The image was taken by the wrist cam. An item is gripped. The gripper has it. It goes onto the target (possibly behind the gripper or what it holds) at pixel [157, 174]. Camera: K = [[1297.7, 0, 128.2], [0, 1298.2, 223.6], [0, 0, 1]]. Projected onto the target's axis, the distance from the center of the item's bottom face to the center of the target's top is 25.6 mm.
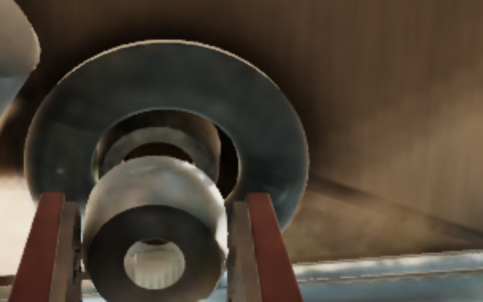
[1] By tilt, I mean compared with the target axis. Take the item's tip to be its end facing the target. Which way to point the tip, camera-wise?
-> Toward the camera.
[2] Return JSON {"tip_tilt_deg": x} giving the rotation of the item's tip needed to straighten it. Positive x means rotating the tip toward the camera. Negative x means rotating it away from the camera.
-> {"tip_tilt_deg": 7.4}
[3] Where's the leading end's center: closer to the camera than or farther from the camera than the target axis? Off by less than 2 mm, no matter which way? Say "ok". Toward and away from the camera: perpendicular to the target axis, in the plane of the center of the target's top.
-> closer
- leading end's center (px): (155, 218)
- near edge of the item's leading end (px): (157, 155)
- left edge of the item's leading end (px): (85, 216)
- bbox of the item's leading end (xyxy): [85, 155, 226, 278]
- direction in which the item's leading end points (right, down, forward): [0.03, -0.49, 0.87]
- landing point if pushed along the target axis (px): (157, 132)
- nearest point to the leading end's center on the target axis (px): (155, 262)
